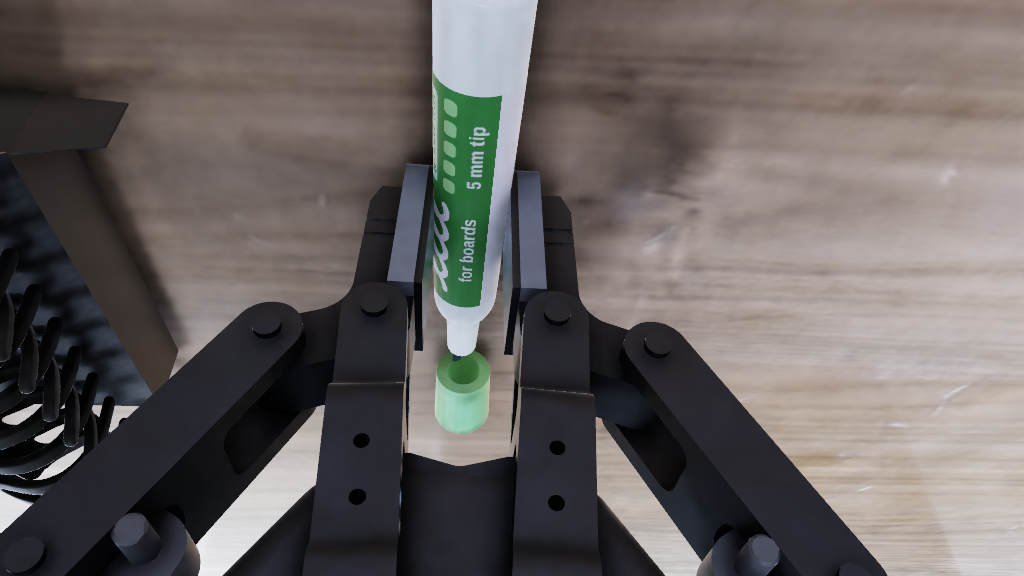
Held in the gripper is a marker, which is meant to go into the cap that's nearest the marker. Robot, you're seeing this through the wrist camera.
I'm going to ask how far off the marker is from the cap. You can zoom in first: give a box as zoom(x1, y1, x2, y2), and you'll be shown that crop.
zoom(400, 280, 540, 420)
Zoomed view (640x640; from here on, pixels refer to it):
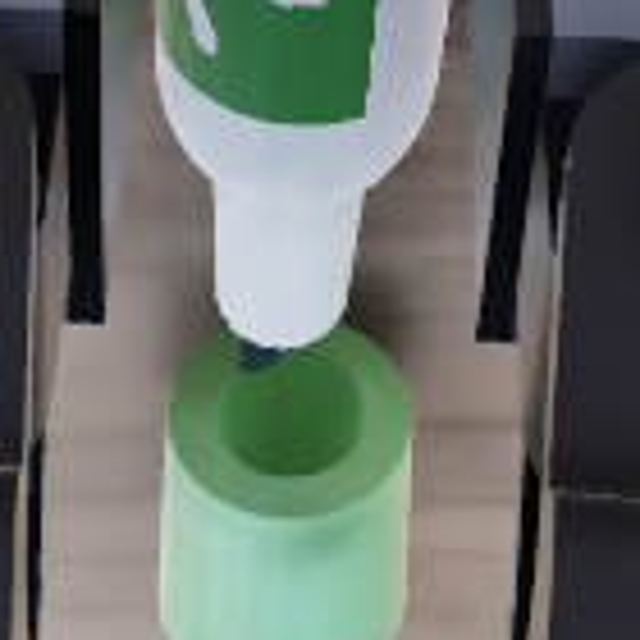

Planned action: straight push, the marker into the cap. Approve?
No. Move the marker 2 mm right and 2 mm to the near side. Then push it straight in.

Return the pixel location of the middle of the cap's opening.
(289, 413)

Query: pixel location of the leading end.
(264, 361)

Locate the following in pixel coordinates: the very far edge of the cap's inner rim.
(291, 350)

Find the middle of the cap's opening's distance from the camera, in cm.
21.9 cm

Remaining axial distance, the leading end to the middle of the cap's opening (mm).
3 mm

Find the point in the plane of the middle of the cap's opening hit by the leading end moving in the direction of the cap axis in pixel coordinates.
(263, 387)

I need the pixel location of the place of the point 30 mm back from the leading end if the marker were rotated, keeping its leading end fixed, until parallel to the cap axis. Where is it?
(273, 67)
